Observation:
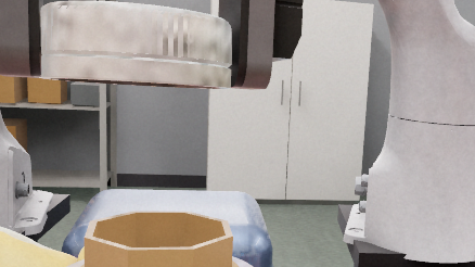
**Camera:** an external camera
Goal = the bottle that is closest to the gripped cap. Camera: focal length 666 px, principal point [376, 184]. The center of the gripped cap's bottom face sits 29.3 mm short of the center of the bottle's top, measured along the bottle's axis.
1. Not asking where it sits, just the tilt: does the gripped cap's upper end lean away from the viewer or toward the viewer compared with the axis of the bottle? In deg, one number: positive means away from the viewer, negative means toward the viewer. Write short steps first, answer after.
If it were straight, the gripped cap would be seen about 86° from end-on
It's seen about 91° from end-on
Its upper end leans 91 - 86 = 5° away from the viewer, so its leading end points toward the viewer
So: 5
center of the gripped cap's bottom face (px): [139, 83]
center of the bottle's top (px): [160, 228]
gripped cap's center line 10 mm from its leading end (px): [139, 32]
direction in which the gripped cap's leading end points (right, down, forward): [-0.05, 0.99, 0.11]
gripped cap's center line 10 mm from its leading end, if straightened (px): [139, 32]
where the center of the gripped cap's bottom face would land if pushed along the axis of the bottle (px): [138, 226]
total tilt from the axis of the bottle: 6°
